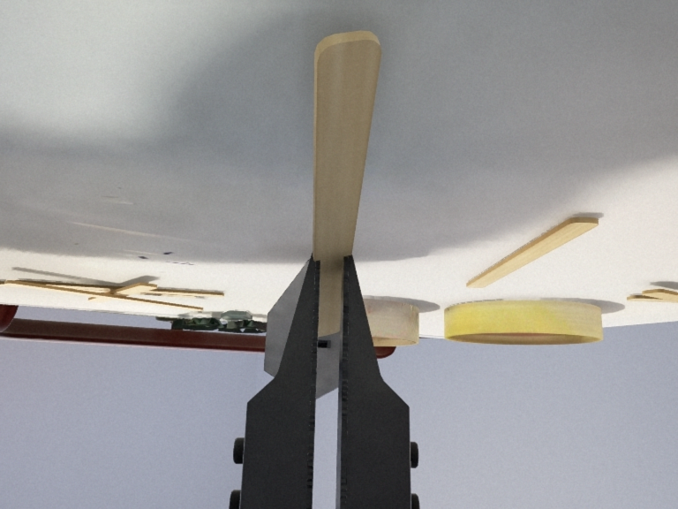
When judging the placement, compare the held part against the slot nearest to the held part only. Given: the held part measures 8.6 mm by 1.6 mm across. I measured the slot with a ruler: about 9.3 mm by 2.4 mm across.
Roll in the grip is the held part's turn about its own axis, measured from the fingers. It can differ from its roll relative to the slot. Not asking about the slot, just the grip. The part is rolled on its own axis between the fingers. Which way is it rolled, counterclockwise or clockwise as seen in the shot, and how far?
Counterclockwise, 15°

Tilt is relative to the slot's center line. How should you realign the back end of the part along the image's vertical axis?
Tilt it down

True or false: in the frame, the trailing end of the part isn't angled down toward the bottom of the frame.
True

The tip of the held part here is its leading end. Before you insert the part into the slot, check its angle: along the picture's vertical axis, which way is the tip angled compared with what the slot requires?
Down

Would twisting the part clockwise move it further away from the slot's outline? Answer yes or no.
No

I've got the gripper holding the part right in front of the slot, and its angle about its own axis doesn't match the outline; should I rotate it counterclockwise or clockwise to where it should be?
Rotate it 15° clockwise.

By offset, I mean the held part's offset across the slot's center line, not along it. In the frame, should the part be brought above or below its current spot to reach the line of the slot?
Below

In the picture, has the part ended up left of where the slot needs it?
No

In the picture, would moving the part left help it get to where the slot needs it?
Yes

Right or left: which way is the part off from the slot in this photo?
It's off to the right.
